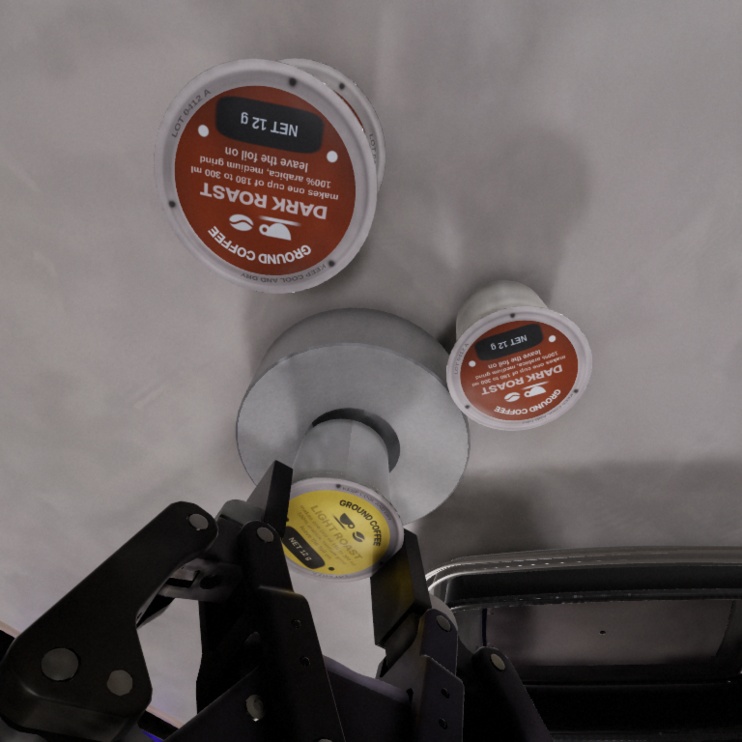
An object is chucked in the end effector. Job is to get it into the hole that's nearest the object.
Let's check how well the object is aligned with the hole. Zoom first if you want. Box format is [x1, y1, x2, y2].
[220, 410, 440, 630]
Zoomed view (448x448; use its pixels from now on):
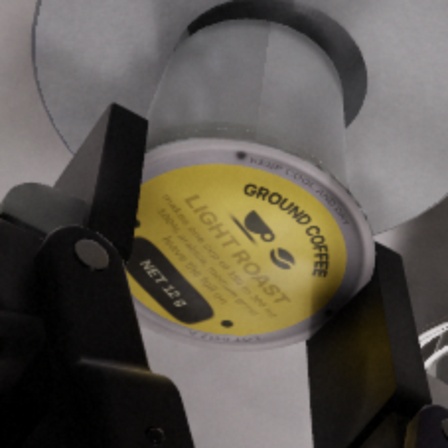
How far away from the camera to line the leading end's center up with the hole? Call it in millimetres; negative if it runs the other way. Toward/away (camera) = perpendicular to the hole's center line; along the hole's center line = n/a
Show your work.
Leading end at (252, 89), hole at (268, 79)
Gap along the axis ≈ 0.6 mm
Pushed straight in, it lands at (253, 88)
Its miss has a component of 11.5 px away from the camera
Scale that way ≈ 3.83 px/mm
Offset = 11.5 / 3.83 = 3.0 mm
Answer: -3.0
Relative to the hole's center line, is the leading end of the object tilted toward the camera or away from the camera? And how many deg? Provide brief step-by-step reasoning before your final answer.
If it were straight, the object would be seen about 39° from end-on
It's seen about 39° from end-on
Its rear end leans 39 - 39 = 0°
Answer: 0°
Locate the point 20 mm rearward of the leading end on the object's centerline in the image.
(242, 155)
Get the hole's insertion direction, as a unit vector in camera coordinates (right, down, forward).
[0.06, -0.49, 0.87]
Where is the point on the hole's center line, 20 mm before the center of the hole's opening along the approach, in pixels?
(258, 143)
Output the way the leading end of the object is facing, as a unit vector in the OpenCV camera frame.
[0.05, -0.50, 0.87]
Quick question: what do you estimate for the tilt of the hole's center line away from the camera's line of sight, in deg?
38
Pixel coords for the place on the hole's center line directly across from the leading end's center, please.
(268, 80)
